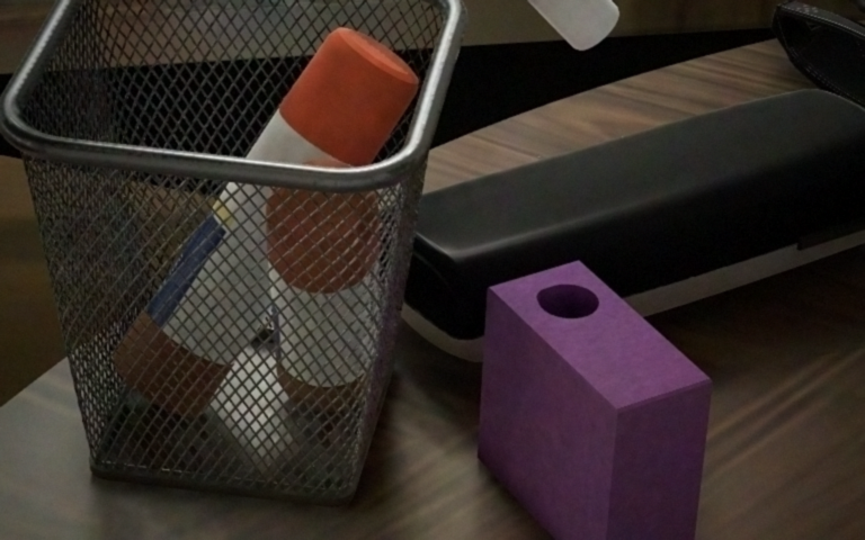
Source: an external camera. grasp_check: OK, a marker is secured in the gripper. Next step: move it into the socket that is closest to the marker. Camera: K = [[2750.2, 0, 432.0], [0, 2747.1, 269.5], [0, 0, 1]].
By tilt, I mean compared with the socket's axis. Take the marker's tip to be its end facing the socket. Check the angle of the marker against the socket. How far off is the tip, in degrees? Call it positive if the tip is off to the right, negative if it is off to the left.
+42.5°
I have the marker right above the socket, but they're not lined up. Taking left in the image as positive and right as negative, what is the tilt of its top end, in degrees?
42.5°
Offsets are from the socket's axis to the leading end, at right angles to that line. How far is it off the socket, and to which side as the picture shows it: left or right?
2 mm to the right
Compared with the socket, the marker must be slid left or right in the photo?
Left
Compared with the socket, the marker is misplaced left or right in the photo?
Right
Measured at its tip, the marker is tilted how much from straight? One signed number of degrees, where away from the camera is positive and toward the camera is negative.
+6.0°
